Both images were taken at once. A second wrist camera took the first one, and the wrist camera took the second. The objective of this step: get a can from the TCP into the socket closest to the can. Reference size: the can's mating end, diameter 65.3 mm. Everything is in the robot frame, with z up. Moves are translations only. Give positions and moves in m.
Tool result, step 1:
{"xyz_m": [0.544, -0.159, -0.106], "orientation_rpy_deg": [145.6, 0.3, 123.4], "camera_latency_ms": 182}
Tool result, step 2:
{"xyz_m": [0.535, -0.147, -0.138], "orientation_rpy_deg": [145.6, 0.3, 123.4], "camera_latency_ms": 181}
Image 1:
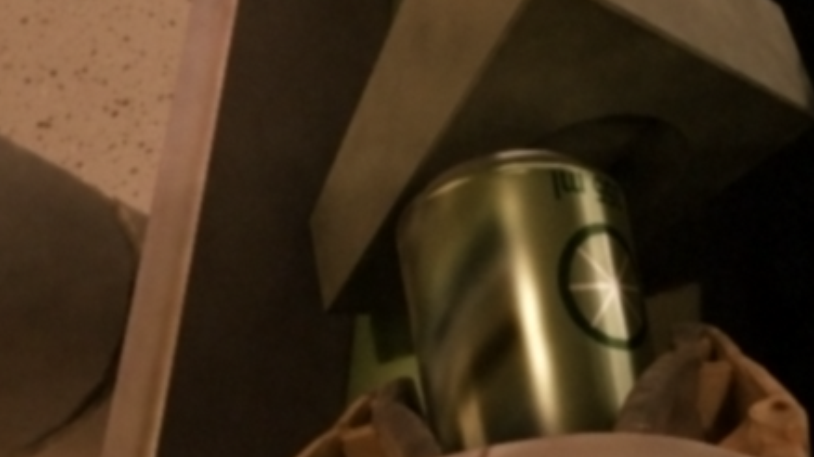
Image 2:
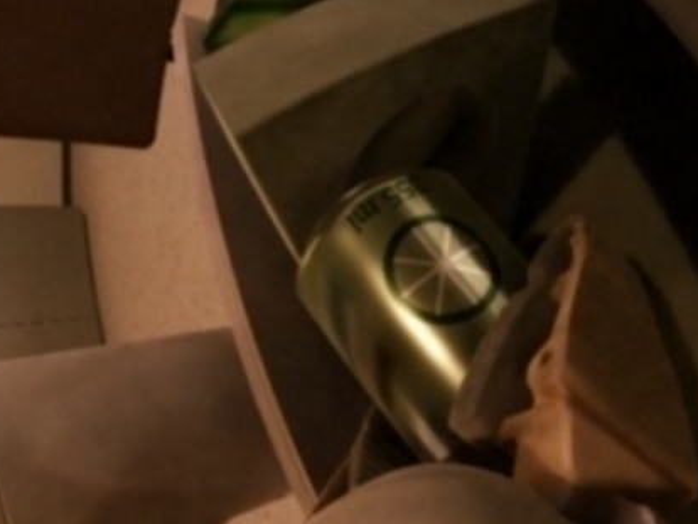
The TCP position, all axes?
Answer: [0.535, -0.147, -0.138]
